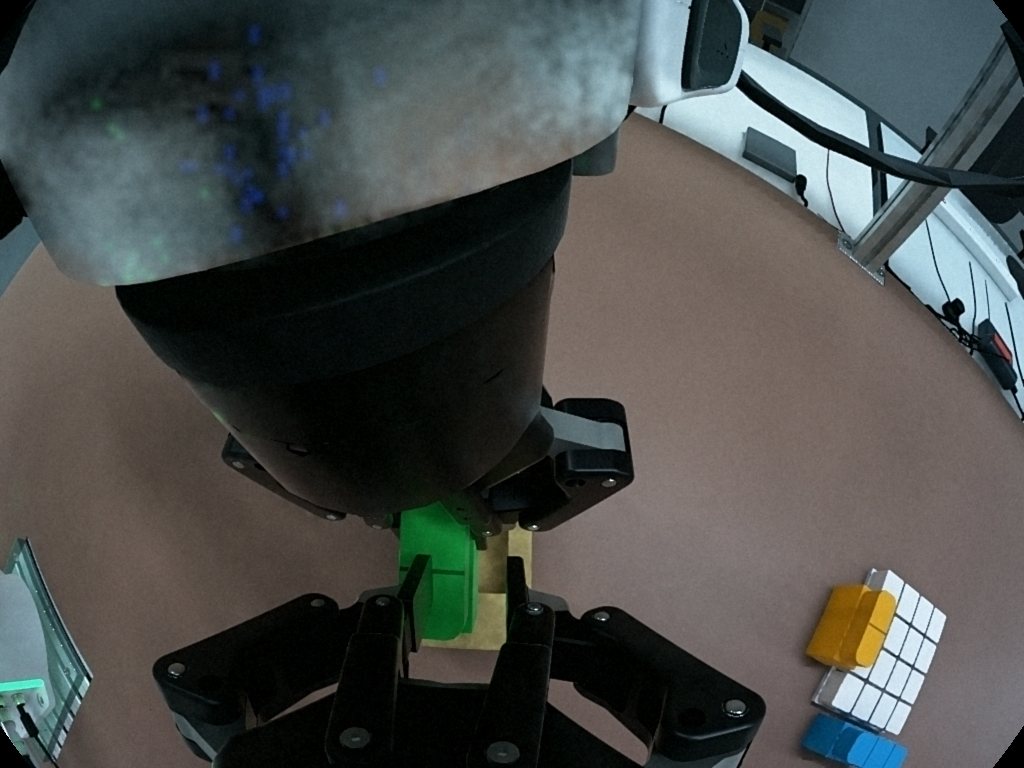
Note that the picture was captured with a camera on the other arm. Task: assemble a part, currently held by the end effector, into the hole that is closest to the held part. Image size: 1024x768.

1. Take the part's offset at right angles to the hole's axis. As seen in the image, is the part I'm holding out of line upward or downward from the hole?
downward
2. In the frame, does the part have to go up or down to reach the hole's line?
It has to go up in the frame.
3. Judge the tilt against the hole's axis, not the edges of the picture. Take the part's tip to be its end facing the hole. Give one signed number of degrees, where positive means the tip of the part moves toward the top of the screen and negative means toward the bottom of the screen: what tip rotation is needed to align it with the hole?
-5
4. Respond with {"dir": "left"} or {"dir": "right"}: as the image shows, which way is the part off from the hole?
{"dir": "left"}
